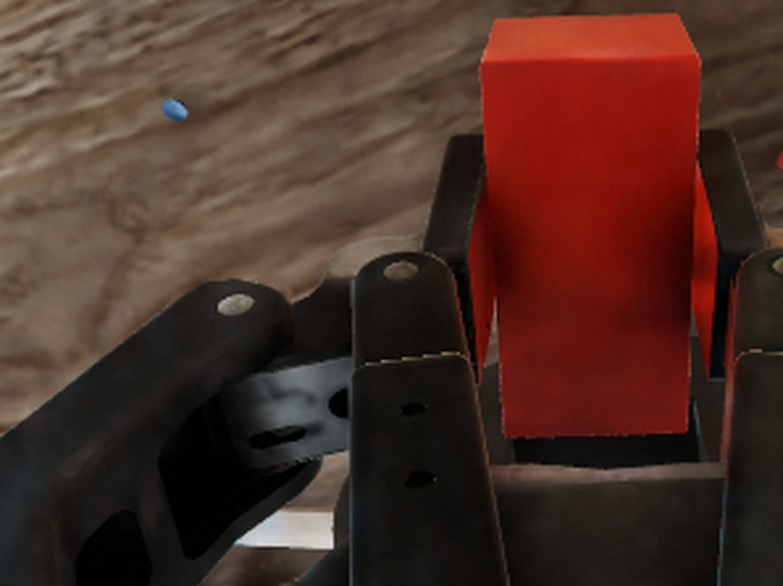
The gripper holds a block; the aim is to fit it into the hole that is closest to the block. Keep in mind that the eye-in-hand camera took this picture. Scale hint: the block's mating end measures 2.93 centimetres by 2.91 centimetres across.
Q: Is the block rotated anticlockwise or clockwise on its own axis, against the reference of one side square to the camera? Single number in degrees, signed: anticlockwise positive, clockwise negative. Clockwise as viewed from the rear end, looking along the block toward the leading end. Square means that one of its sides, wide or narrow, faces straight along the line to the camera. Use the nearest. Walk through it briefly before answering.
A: Across its leading end, its midline runs from [508, 390] to [679, 387]
Square to the camera, that would run from [508, 389] to [679, 387]
So it's rolled about 1° anticlockwise
Final answer: 1
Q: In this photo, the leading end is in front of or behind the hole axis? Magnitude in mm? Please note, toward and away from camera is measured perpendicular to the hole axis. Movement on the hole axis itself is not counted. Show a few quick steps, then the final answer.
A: Leading end at [593, 388], hole at [603, 460]
Gap along the axis ≈ 11.9 mm
Pushed straight in, it lands at [602, 447]
Its miss has a component of 13.0 px away from the viewer
Scale that way ≈ 3.23 px/mm
Offset = 13.0 / 3.23 = 4.0 mm
Final answer: 4.0 mm behind
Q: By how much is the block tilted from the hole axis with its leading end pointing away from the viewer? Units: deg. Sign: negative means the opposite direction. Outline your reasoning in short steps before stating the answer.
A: If it were straight, the block would be seen about 60° from end-on
It's seen about 58° from end-on
Its rear end leans 60 - 58 = 2° toward the viewer, so its leading end points away from the viewer
Final answer: 2
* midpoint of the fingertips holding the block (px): [589, 189]
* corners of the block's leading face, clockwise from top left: [512, 347], [671, 344], [688, 436], [503, 439]
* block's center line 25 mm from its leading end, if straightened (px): [572, 254]
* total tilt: 7°
